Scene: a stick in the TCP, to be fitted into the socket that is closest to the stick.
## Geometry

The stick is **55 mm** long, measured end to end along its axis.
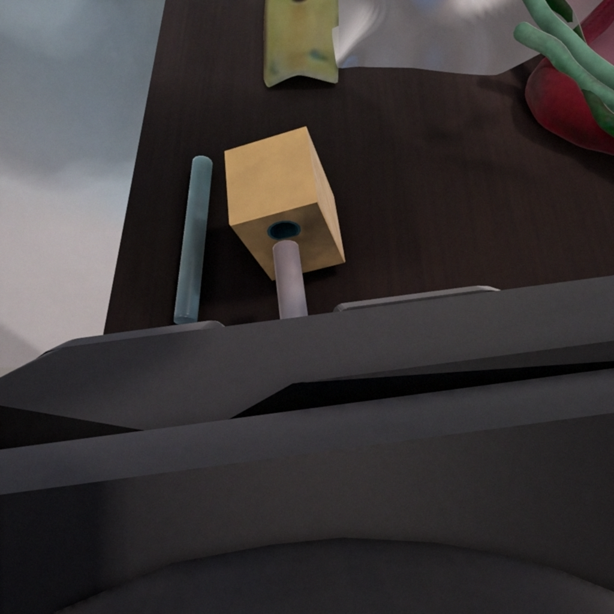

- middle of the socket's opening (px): x=284, y=230
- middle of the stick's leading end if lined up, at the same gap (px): x=286, y=250
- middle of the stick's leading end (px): x=285, y=247
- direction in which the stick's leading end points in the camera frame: [-0.12, -0.87, 0.48]
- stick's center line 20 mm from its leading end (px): x=292, y=307
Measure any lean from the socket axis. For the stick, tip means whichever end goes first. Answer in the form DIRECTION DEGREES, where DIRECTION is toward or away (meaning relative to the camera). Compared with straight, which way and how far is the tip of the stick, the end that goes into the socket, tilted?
away 3
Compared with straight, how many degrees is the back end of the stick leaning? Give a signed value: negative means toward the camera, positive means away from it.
-3°
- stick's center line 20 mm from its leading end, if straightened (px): x=292, y=308
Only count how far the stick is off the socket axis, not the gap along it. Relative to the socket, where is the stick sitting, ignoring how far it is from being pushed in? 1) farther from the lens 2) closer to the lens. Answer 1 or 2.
2
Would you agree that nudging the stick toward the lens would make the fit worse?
Yes
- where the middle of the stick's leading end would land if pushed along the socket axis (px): x=283, y=227
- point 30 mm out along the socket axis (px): x=294, y=320
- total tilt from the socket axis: 3°
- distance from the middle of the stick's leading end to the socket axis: 1.6 mm
